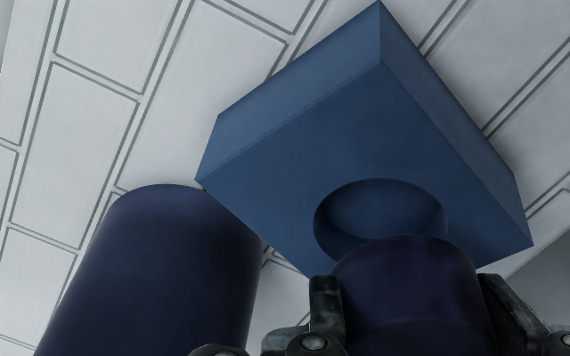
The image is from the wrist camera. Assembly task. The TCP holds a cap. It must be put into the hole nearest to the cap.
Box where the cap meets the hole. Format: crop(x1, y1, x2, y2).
crop(230, 16, 570, 356)
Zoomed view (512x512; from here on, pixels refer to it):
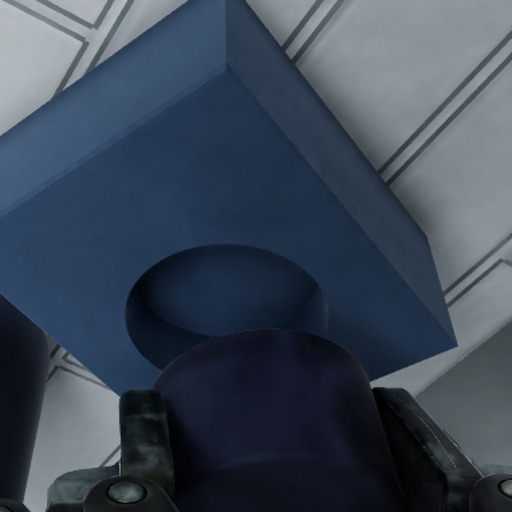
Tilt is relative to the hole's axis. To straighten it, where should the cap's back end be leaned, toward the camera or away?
It should be leaned toward the camera.
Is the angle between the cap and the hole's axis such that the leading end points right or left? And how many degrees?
6° left
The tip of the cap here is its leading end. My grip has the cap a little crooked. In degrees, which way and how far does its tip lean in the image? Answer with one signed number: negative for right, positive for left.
6°
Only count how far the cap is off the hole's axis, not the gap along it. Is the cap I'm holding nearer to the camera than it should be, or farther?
It's nearer than it should be.
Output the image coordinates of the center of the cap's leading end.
(256, 399)
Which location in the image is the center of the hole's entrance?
(225, 321)
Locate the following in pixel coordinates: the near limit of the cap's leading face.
(256, 326)
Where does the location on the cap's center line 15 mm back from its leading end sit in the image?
(268, 466)
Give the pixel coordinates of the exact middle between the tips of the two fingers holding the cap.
(260, 432)
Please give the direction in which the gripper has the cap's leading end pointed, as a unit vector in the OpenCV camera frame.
[0.01, -0.67, 0.74]
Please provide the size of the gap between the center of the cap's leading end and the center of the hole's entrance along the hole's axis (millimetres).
22.5
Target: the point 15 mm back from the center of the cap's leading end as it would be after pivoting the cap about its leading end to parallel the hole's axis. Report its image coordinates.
(259, 463)
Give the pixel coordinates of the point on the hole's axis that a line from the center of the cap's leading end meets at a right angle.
(225, 402)
